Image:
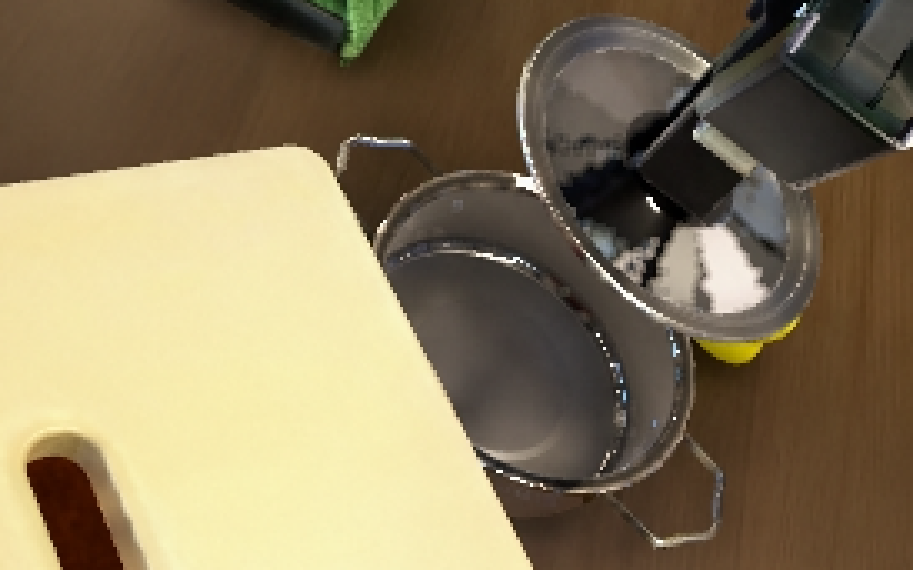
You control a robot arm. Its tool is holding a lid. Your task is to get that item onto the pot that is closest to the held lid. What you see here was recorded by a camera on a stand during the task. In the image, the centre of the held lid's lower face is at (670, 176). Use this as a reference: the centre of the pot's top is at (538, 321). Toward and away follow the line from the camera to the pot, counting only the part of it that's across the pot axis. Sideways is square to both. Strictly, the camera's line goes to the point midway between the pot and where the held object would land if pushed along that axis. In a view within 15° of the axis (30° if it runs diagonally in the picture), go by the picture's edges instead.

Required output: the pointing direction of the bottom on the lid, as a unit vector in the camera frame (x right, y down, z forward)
[-0.54, 0.48, 0.69]

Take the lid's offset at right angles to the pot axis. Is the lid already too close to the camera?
No

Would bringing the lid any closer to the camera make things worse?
No

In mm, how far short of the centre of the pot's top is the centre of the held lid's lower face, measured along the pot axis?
44.1 mm

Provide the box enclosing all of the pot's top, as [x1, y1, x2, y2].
[366, 169, 695, 493]

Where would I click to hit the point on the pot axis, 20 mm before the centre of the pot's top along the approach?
(574, 283)

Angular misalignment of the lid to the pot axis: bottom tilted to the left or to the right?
left

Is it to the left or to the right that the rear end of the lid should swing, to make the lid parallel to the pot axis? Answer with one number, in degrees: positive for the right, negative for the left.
-6

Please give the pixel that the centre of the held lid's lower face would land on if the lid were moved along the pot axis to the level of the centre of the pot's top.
(588, 264)
